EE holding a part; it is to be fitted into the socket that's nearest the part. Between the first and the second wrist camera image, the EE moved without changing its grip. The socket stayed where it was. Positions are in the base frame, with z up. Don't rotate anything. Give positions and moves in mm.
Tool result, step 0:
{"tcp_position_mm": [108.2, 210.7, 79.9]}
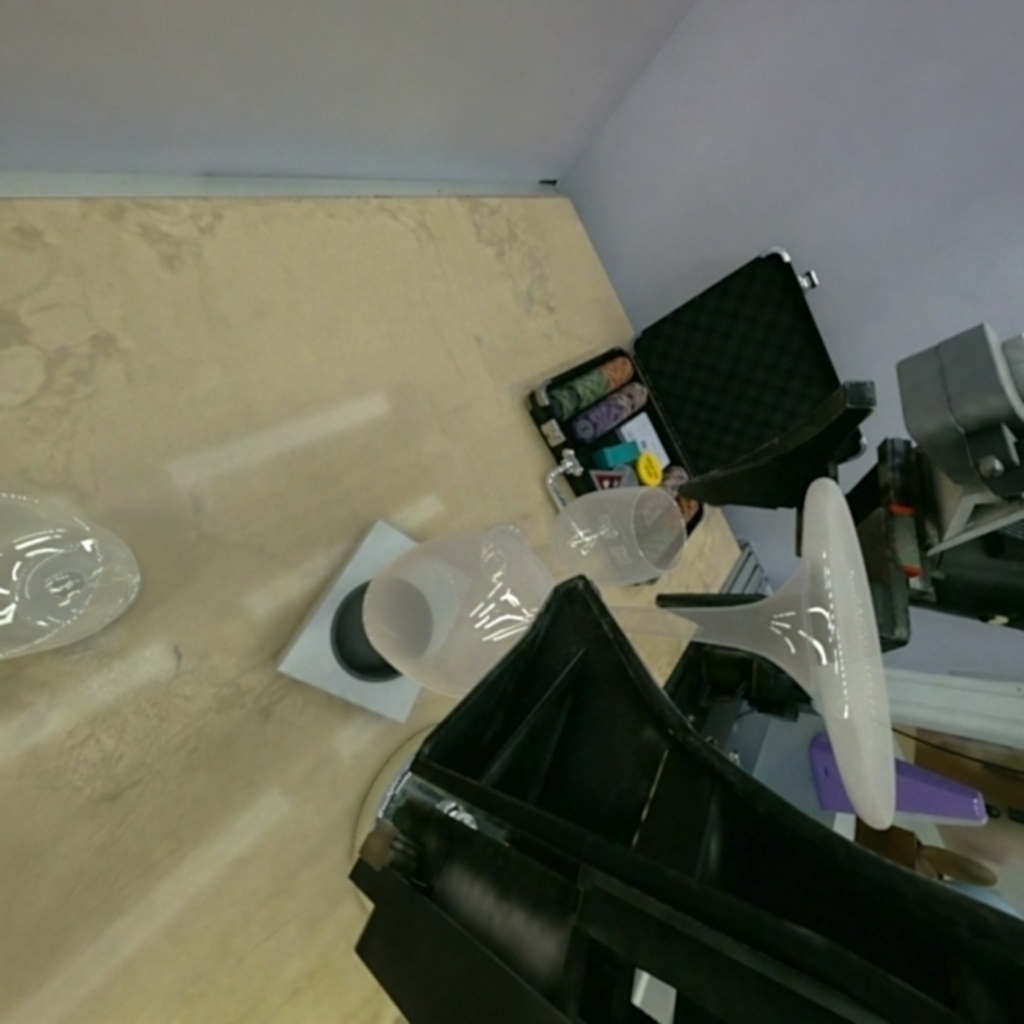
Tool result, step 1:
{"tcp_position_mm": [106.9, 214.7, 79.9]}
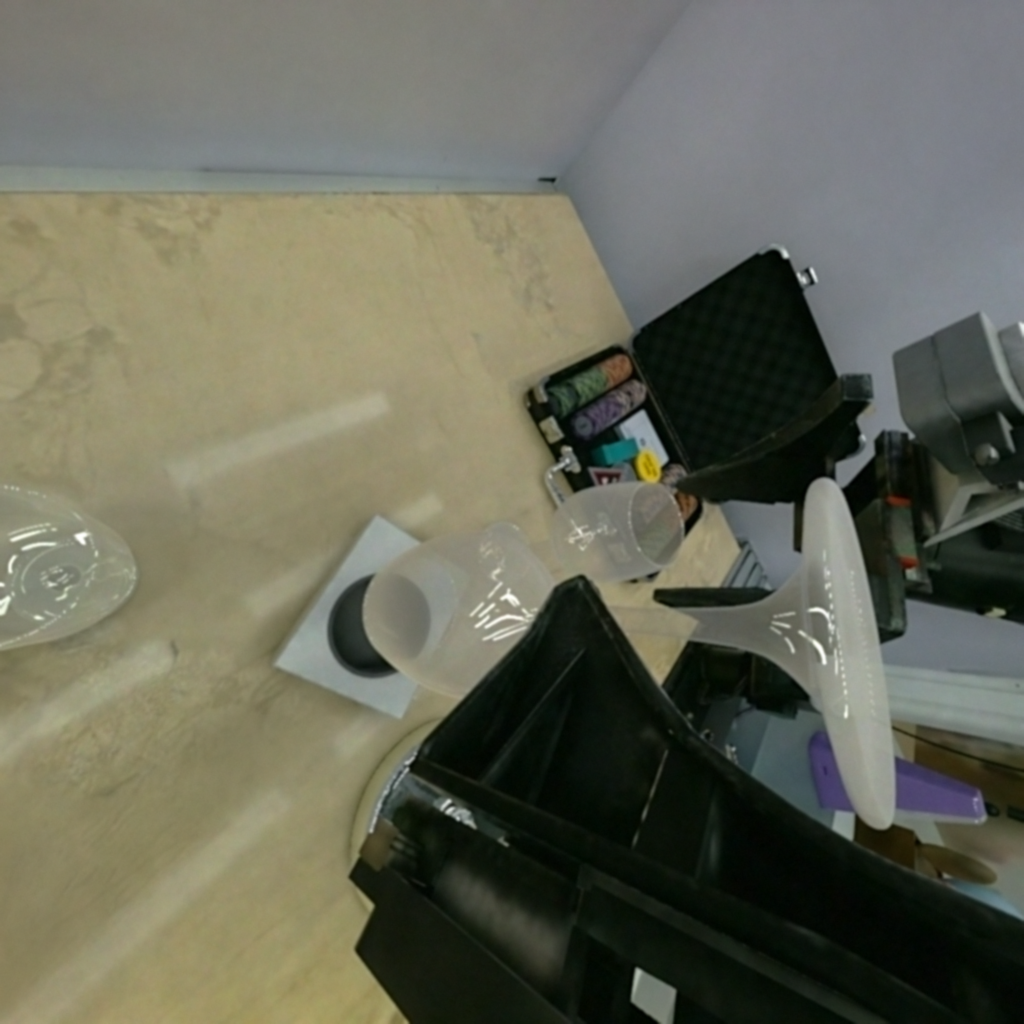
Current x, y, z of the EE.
[106.9, 214.7, 79.9]
